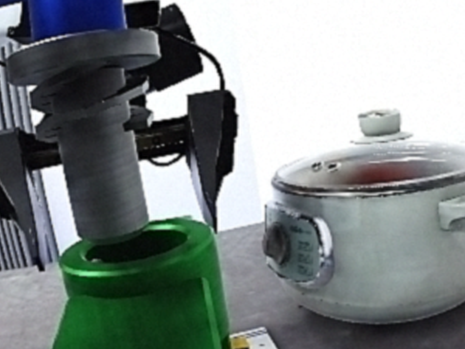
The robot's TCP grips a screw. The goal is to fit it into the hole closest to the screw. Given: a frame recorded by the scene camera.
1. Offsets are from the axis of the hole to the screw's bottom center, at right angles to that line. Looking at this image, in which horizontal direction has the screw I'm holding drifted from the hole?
To the left.
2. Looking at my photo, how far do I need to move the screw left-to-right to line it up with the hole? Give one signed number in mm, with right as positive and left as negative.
+3.2 mm
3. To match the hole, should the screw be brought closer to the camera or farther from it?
Farther
